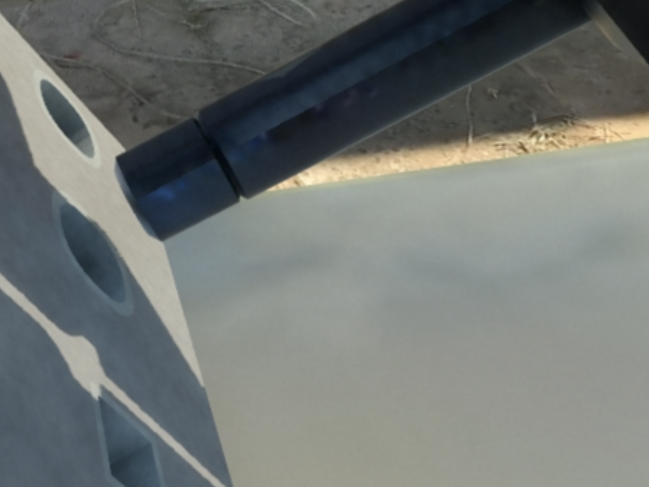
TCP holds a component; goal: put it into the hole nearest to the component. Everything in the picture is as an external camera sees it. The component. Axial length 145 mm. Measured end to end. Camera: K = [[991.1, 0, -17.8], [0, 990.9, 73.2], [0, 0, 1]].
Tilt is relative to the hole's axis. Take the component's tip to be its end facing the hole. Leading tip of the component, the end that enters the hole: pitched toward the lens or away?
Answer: Toward the lens
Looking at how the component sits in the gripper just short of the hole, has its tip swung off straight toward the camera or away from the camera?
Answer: Its tip has swung 10.3° toward the camera.
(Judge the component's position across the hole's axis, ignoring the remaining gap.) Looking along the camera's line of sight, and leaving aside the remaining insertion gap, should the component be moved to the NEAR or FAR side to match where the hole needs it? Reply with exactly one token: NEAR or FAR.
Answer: NEAR
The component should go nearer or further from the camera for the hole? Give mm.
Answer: Nearer, 4.3 mm.
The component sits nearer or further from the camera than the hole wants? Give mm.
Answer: Further, 4.3 mm.
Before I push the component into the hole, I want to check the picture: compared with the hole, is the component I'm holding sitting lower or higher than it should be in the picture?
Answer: higher
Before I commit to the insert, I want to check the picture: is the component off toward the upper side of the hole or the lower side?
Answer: It's off toward the upper side in the picture.
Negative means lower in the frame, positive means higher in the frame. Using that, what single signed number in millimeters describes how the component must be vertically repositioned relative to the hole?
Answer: -2.4 mm
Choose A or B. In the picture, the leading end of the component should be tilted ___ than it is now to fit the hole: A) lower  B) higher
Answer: A
